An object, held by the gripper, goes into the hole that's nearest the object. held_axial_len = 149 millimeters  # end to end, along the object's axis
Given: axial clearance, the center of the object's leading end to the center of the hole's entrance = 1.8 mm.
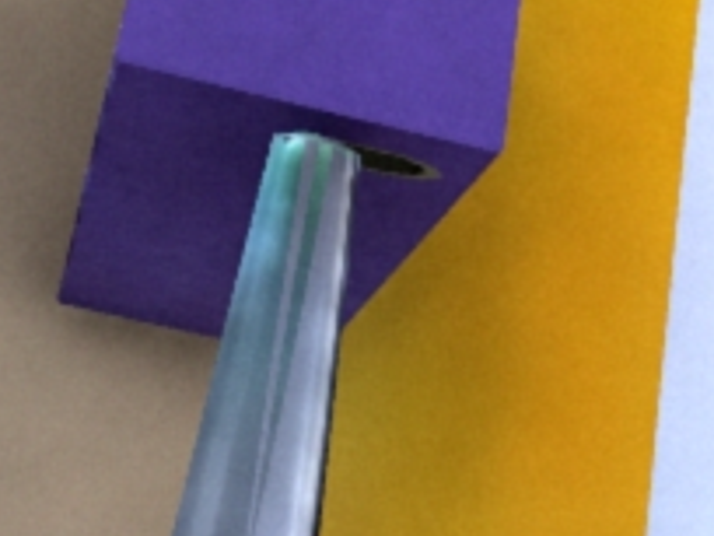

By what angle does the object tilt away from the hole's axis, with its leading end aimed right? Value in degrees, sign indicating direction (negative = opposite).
1

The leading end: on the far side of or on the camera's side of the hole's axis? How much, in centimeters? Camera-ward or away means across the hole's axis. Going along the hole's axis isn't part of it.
Camera's side, 0.64 cm

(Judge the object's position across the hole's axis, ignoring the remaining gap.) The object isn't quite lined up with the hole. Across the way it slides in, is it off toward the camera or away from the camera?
toward

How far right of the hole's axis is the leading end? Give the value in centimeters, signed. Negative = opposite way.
-0.40

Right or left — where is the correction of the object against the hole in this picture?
Right
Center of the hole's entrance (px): (360, 157)
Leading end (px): (318, 137)
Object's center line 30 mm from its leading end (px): (257, 475)
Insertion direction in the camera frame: [0.17, -0.90, 0.39]
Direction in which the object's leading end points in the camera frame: [0.18, -0.90, 0.40]
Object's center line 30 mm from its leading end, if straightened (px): (261, 476)
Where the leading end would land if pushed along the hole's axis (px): (321, 119)
